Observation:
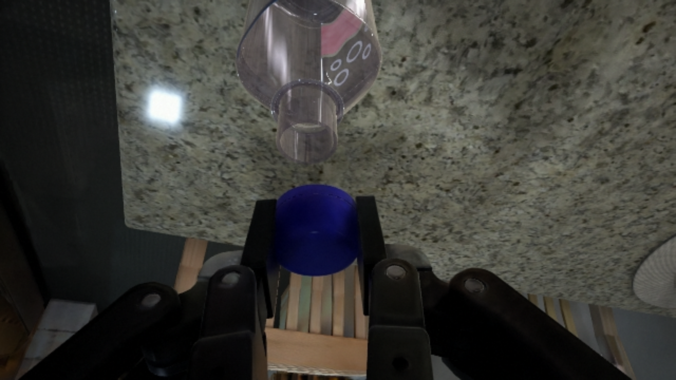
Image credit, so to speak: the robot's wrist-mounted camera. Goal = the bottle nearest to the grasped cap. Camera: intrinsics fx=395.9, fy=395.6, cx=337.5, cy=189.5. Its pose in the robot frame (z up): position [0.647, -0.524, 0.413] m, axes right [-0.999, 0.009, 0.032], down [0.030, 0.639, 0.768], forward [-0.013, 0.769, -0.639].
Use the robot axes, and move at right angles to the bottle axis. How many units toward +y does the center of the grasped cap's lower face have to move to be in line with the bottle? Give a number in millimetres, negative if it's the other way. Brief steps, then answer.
Move to the right ≈ -3.8 mm, along [-1.00, 0.07, 0.00]
Move further from the camera ≈ -2.7 mm, along [0.07, 1.00, 0.00]
y: -3.8 × 0.07 + -2.7 × 1.0 = -3.0 mm
=> -3.0
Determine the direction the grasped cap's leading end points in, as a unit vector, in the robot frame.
[0.01, 0.02, -1.00]
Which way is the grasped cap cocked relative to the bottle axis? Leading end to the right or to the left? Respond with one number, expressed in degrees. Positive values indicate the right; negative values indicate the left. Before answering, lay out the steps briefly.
Leading end at (315, 211)
10 mm back along its center line: (315, 233)
If it were straight, that would be at (315, 234)
The difference has a component of 0.2 px to the right
At about 2.89 px/mm, that's 0.2 / 2.89 = 0.1 mm
Its tail end leans asin(0.1 / 10) = 1° that way, so its leading end points to the left
=> -1
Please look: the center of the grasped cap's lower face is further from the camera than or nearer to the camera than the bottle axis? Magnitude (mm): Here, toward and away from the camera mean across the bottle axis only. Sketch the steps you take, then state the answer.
Leading end at (315, 211), bottle at (306, 143)
Gap along the axis ≈ 32.6 mm
Pushed straight on, it lands at (316, 148)
Its miss has a component of 4.8 px further from the camera
Scale that way ≈ 1.76 px/mm
Offset = 4.8 / 1.76 = 2.7 mm
=> Further, 2.7 mm
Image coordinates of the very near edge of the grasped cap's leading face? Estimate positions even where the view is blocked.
(316, 183)
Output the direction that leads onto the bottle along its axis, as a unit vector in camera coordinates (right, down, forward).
[-0.03, -0.77, 0.64]
